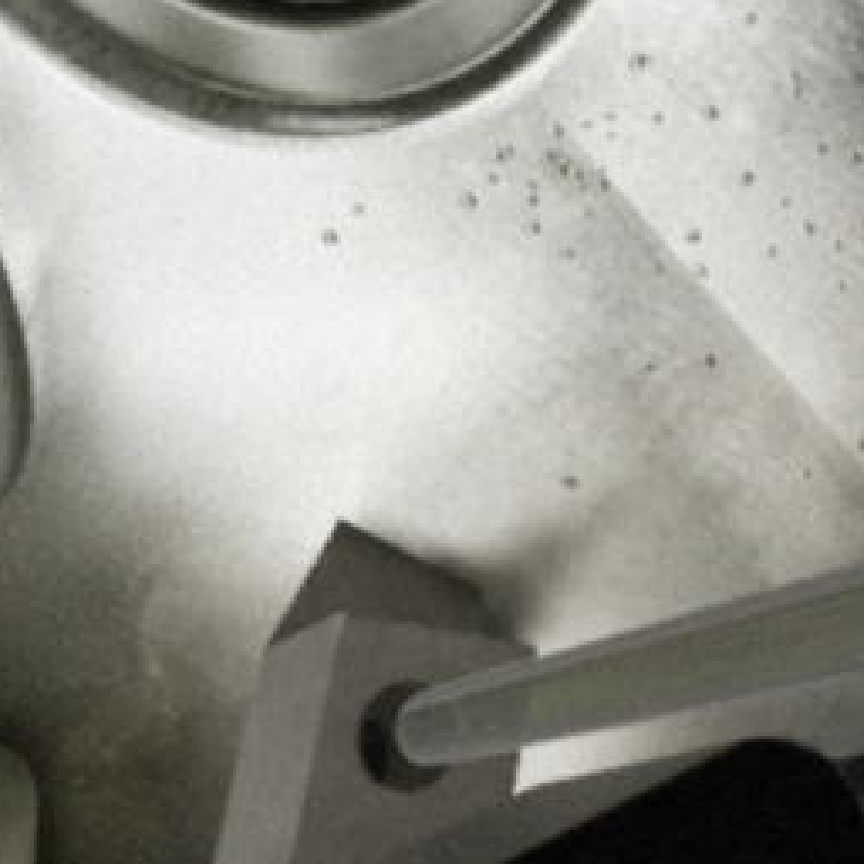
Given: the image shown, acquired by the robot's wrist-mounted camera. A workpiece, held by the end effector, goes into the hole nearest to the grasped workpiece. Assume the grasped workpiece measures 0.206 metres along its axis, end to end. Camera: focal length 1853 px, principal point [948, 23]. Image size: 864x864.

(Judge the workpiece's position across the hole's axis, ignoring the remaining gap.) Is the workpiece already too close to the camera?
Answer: Yes
